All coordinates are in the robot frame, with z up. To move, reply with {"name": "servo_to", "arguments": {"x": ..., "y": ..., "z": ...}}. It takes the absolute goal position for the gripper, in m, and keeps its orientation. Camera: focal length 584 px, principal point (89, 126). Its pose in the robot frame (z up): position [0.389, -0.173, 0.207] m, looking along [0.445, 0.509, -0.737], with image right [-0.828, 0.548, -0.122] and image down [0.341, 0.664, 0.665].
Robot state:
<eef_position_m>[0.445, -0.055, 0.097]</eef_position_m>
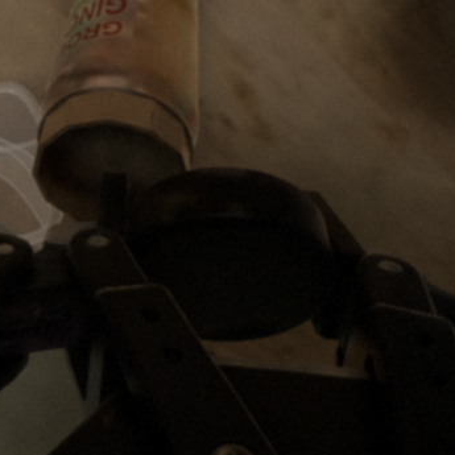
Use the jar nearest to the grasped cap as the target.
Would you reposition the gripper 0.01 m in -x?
{"name": "servo_to", "arguments": {"x": 0.435, "y": -0.055, "z": 0.097}}

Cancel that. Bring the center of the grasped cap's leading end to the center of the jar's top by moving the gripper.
{"name": "servo_to", "arguments": {"x": 0.469, "y": -0.070, "z": 0.081}}
